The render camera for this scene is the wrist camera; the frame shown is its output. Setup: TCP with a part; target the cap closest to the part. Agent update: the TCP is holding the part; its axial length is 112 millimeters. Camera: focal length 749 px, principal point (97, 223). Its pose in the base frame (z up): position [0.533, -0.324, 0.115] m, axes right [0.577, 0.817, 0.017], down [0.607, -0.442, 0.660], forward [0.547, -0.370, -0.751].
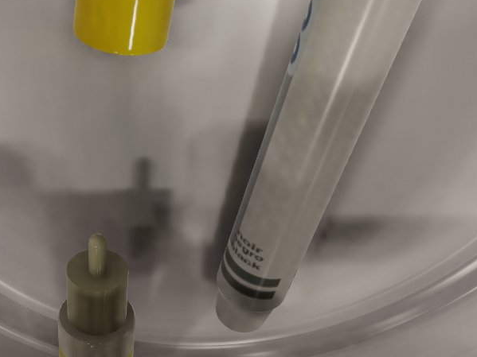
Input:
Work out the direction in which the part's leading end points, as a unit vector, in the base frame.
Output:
[-0.81, 0.58, -0.02]
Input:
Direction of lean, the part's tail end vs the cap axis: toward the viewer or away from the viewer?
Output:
away
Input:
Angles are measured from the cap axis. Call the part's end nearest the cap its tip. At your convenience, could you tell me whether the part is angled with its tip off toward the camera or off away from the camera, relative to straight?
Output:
Toward
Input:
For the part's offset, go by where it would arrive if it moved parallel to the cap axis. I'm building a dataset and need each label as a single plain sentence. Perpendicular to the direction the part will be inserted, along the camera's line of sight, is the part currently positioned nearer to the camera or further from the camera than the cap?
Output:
It is positioned nearer to the camera.
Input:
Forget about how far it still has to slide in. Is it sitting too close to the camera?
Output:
Yes
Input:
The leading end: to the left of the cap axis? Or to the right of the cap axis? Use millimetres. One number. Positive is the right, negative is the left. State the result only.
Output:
1.1
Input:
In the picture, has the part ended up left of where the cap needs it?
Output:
No
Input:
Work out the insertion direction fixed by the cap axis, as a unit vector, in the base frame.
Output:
[-0.74, 0.67, -0.04]
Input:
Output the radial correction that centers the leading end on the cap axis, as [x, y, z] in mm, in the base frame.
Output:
[0.2, -0.3, -9.5]
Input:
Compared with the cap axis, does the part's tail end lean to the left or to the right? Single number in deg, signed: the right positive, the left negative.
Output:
6
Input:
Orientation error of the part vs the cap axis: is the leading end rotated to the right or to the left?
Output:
left
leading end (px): (97, 235)
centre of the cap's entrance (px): (120, 33)
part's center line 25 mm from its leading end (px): (96, 335)
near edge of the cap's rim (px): (117, 53)
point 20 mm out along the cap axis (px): (104, 144)
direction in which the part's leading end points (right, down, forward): [0.01, -0.77, -0.64]
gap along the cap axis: 32.0 mm
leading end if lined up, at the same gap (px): (96, 201)
